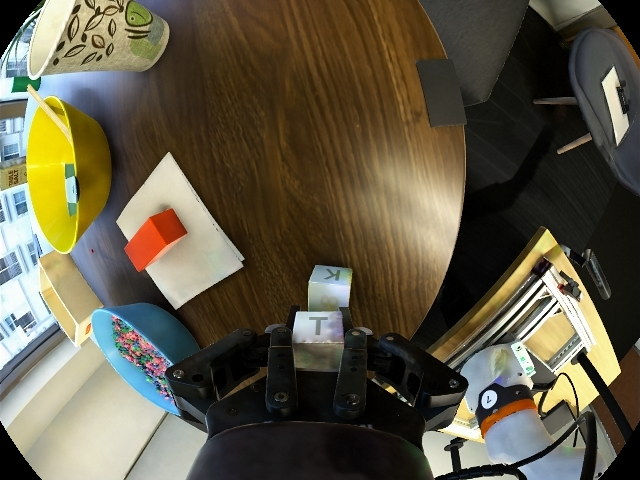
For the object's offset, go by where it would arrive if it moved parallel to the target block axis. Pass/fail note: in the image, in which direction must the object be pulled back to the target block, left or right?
Right
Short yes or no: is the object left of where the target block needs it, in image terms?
Yes
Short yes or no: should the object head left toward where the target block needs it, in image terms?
No
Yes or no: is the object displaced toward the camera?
No
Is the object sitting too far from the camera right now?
Yes
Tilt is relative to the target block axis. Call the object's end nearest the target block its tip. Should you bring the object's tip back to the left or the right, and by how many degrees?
The right, 8°
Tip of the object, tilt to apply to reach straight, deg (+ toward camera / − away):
3°
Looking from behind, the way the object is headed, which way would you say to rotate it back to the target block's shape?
Clockwise.
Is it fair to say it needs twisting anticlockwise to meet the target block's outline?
No
